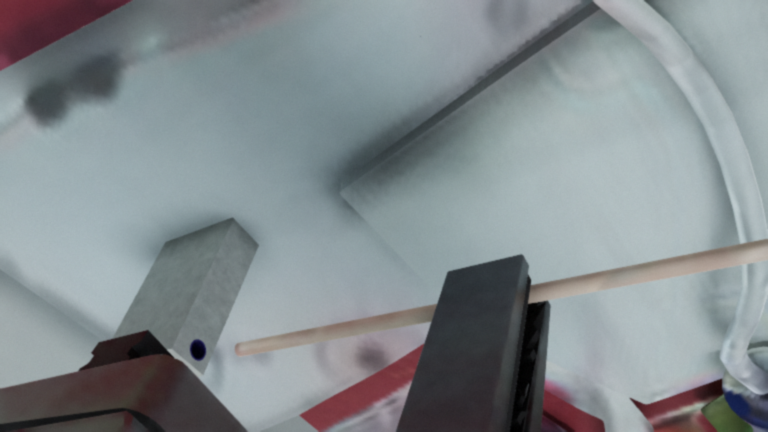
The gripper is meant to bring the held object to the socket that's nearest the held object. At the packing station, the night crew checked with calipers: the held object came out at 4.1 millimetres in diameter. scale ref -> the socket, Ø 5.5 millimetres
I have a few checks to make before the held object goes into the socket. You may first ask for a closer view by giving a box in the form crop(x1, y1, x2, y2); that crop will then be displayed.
crop(170, 282, 320, 432)
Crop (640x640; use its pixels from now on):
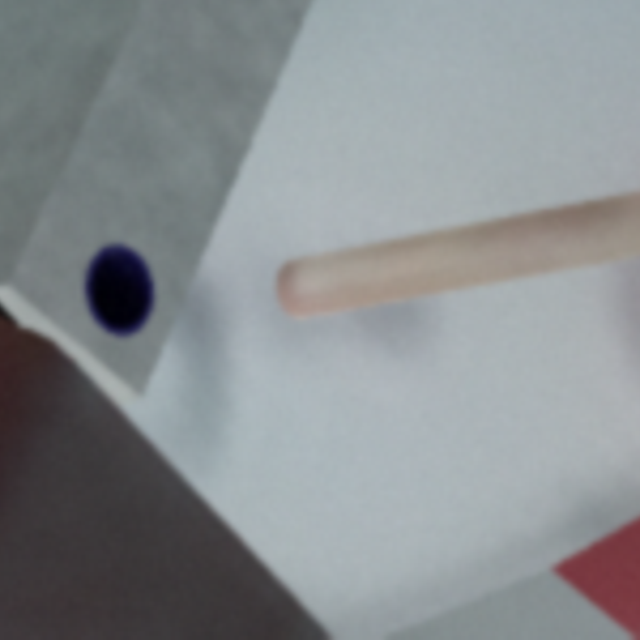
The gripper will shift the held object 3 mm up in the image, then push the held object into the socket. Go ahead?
Yes. It's already straight, so go ahead.
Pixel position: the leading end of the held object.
[292, 289]
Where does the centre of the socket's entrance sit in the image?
[120, 290]
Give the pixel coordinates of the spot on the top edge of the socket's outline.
[113, 252]
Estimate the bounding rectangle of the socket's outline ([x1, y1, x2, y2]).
[91, 252, 148, 328]
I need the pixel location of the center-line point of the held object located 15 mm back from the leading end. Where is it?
[456, 258]
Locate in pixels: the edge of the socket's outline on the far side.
[147, 284]
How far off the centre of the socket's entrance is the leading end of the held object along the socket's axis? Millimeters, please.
16 mm
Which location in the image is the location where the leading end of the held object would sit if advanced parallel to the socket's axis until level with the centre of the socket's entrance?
[127, 324]
